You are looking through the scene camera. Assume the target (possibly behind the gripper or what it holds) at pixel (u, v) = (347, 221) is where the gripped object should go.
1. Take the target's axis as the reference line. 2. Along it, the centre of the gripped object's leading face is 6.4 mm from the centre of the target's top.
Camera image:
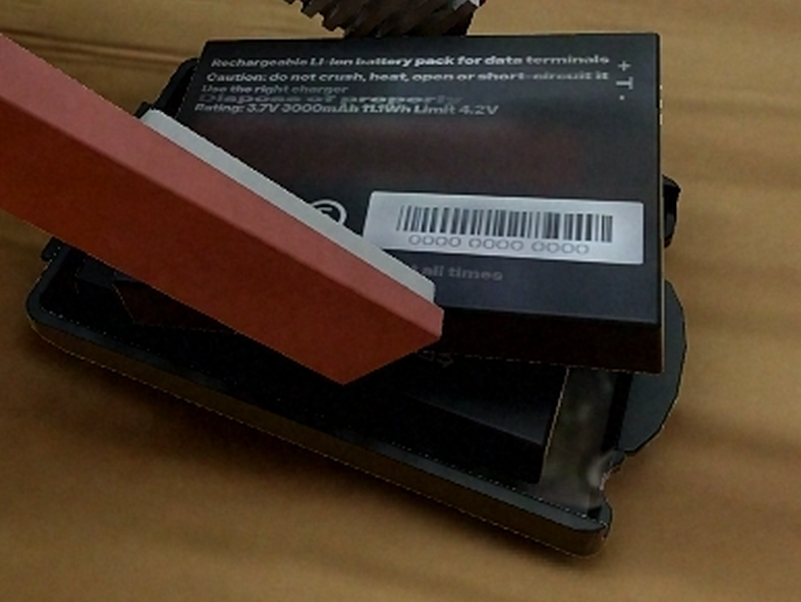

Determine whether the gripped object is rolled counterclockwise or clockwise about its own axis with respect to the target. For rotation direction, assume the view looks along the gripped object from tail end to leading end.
counterclockwise
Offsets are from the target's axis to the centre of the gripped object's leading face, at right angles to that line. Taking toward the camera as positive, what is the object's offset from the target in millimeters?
1.2 mm
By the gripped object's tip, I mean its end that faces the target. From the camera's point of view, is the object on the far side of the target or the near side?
The near side
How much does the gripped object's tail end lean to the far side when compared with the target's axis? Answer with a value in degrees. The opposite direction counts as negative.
1
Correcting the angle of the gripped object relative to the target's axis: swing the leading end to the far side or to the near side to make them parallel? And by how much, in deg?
far side, 1 degree
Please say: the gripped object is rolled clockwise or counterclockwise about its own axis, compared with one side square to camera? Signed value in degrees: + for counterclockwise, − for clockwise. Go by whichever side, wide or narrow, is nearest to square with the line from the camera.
-20
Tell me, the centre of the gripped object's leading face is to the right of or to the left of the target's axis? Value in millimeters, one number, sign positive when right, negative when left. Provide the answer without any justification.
7.7
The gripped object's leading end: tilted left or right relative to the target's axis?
right
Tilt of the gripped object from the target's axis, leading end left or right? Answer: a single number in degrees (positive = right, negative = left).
10
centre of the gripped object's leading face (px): (400, 202)
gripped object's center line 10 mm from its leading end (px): (388, 155)
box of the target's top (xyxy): [67, 59, 623, 453]
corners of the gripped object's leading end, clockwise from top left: (221, 82), (662, 81), (664, 378), (132, 325)
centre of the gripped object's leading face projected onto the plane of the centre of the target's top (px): (400, 229)
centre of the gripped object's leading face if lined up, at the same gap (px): (346, 194)
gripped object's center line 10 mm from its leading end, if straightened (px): (401, 156)
